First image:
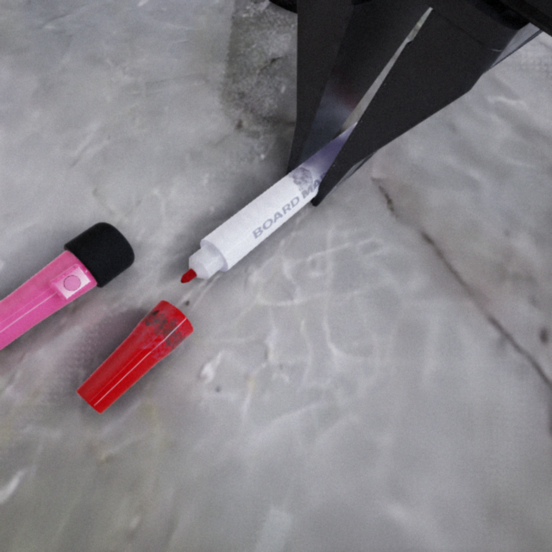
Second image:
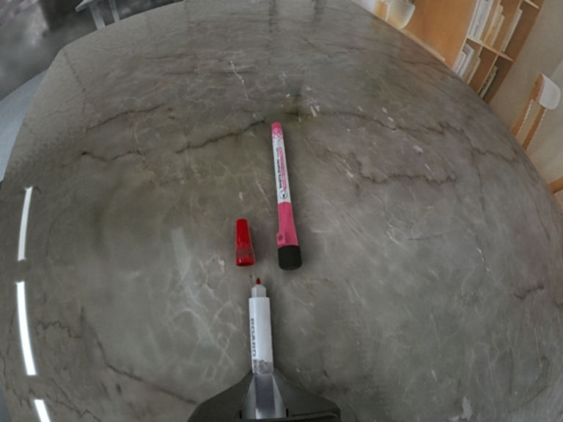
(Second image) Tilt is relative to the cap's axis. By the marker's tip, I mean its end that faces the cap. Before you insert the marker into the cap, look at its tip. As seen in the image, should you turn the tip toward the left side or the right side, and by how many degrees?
The left side, 4.1 degrees

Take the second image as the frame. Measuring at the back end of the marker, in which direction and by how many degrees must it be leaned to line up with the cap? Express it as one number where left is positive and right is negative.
-4.1°

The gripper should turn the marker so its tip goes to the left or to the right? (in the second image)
So the tip goes to the left.

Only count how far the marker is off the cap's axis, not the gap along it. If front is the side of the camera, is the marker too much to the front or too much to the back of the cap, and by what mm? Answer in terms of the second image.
Too much to the back, 2 mm.

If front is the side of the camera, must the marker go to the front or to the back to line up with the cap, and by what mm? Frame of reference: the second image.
To the front, 2 mm.

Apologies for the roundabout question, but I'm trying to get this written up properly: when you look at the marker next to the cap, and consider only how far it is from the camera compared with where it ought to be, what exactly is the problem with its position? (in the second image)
It's too far from the camera

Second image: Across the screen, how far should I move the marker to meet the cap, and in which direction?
8 mm to the left
